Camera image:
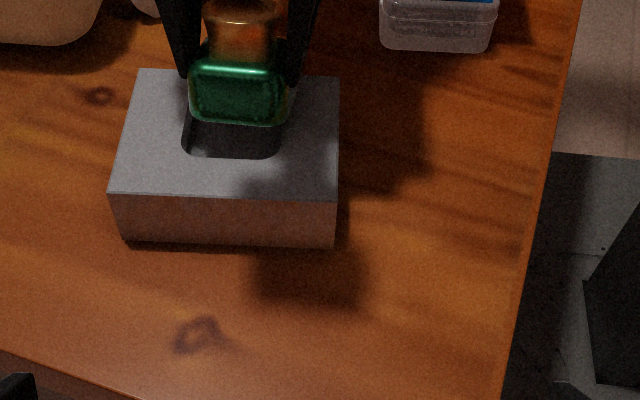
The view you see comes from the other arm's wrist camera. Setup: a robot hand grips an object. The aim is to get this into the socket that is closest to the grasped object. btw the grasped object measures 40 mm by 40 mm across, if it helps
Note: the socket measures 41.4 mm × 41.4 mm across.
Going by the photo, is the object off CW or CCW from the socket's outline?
It's off 6.2° CW.
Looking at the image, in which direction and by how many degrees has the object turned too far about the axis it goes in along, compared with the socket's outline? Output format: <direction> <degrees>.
clockwise 6.2
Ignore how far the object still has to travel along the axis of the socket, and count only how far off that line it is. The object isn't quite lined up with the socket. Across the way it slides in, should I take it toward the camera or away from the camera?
toward
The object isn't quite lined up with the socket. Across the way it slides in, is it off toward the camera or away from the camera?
away
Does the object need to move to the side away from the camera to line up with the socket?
No
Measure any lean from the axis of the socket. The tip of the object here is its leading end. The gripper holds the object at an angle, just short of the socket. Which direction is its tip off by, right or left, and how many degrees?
Left, 2.8 degrees
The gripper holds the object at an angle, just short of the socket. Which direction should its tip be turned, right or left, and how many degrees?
Right, 2.8 degrees
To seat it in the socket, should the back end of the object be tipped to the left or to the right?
left
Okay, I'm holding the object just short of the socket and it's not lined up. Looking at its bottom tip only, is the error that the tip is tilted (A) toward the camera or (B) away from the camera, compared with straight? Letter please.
A
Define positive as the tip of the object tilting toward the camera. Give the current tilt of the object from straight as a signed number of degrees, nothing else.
18.6
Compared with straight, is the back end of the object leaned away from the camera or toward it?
Away from the camera
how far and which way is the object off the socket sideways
5.2 mm right
